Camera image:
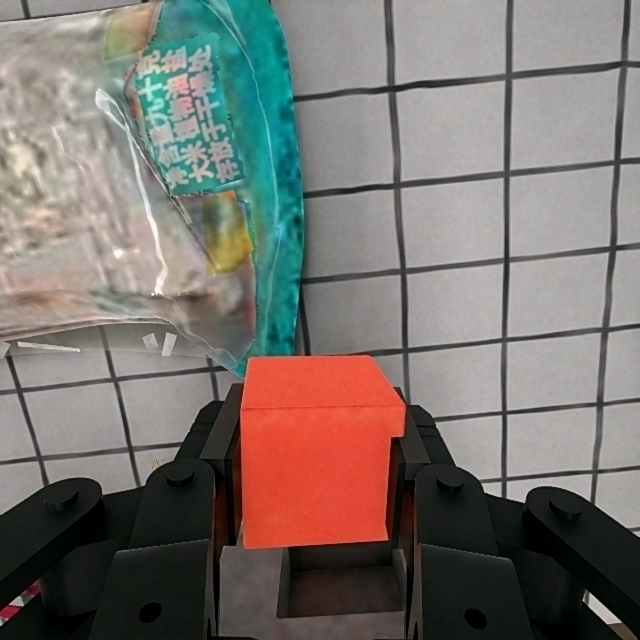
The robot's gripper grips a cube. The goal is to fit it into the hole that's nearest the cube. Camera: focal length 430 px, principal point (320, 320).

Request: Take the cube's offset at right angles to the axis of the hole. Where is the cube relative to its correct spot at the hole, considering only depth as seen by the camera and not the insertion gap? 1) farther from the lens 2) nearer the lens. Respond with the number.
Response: 2
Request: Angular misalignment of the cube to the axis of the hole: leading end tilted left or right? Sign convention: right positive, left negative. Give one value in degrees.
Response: -5
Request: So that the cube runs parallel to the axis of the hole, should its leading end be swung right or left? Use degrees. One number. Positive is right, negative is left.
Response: 5
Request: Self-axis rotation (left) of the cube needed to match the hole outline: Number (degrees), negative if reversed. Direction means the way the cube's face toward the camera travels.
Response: 6
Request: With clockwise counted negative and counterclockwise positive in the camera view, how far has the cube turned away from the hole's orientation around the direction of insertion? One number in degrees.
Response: +6°
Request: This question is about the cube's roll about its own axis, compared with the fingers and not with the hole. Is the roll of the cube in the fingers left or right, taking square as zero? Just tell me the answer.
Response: right
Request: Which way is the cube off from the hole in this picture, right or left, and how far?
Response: Left, 6.4 mm
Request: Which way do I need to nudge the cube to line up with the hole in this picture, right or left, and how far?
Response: Right, 6.4 mm
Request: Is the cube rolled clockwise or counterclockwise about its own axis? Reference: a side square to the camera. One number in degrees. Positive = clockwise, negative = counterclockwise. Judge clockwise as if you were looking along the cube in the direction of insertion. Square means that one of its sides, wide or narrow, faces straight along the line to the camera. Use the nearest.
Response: -6
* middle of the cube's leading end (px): (314, 498)
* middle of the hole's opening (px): (341, 561)
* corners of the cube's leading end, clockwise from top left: (250, 465), (365, 460), (396, 541), (242, 551)
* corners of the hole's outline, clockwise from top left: (285, 523), (391, 516), (414, 610), (275, 618)
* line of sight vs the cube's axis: 54°
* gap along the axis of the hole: 31.1 mm
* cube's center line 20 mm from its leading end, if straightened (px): (308, 431)
